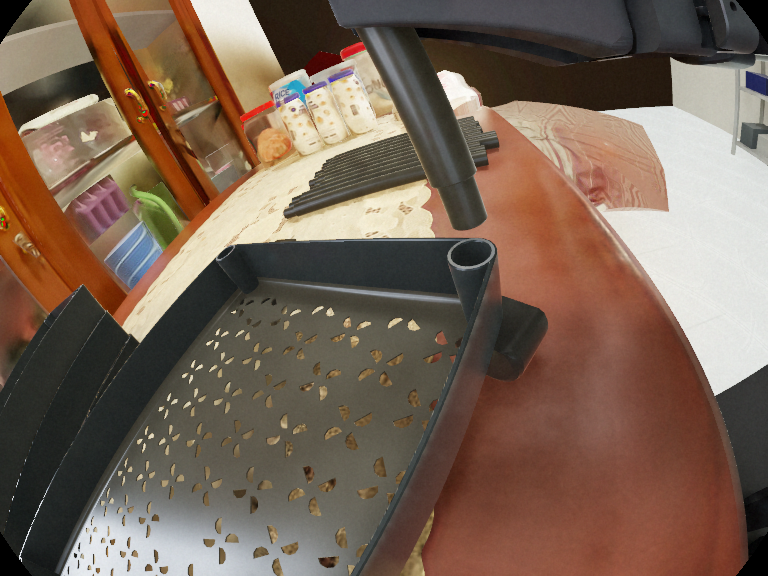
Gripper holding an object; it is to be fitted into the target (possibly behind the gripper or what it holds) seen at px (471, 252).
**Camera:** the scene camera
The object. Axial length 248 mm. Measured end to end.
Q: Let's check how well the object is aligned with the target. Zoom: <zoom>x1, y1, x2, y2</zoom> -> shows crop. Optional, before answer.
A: <zoom>380, 130, 550, 300</zoom>
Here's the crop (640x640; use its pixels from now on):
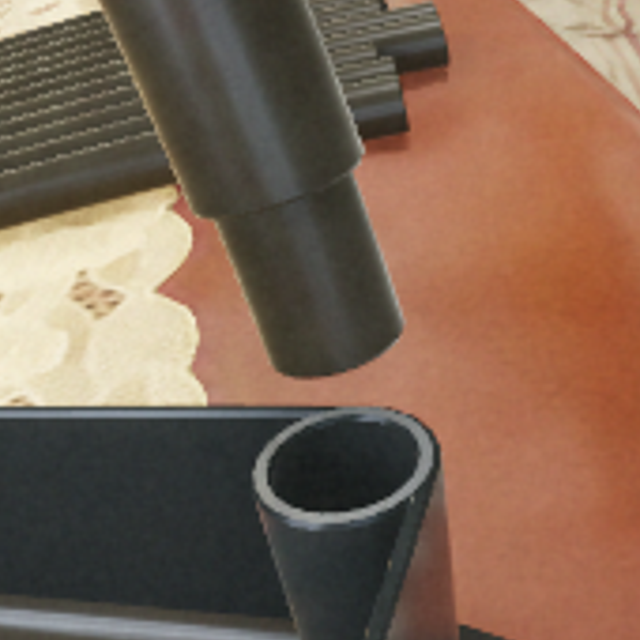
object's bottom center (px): (339, 346)
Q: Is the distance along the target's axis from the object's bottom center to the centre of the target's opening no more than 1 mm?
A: no
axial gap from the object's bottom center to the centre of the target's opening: 7.0 mm
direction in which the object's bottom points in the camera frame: [0.42, 0.79, 0.45]
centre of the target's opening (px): (342, 461)
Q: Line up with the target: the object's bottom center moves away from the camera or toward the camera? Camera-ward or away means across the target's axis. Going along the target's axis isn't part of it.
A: toward
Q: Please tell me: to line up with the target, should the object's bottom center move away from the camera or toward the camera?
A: toward
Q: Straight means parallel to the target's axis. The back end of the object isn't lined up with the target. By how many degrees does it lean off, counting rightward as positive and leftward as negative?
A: -5.9°
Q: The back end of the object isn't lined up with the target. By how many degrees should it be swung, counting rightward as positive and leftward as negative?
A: +5.9°
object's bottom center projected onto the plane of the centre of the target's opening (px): (352, 405)
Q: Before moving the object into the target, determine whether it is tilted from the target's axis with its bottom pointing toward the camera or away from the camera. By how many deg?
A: 9.6° toward
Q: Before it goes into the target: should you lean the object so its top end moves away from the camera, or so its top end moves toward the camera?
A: toward
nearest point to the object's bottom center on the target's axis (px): (328, 401)
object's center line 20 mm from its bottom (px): (266, 153)
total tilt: 11.3°
